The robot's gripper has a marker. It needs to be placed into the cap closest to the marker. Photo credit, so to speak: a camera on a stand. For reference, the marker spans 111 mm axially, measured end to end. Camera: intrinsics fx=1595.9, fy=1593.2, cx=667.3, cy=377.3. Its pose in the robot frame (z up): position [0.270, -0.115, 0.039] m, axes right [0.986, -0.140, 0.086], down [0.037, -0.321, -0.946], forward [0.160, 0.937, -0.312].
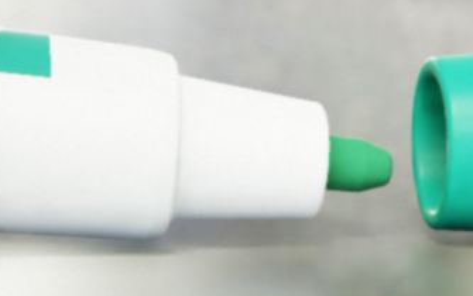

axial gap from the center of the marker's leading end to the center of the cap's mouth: 4.1 mm
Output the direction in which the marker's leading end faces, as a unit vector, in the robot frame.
[0.96, 0.25, -0.09]
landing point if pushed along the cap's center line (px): (430, 168)
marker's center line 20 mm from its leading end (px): (176, 147)
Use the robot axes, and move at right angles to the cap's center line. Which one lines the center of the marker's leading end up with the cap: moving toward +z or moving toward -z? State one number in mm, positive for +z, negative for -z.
2.3
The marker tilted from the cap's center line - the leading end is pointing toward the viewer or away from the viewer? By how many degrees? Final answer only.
1 deg away
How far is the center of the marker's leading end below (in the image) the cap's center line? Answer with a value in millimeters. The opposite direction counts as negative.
2.4
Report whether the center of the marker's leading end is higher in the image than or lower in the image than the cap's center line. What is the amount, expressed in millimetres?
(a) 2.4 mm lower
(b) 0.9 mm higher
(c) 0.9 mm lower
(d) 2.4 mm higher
a
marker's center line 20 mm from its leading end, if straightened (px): (175, 166)
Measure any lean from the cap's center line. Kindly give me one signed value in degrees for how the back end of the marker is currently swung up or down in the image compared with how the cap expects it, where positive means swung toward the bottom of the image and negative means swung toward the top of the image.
-5°
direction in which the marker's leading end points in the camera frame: [0.91, 0.04, 0.41]
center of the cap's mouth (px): (429, 143)
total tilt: 5 deg
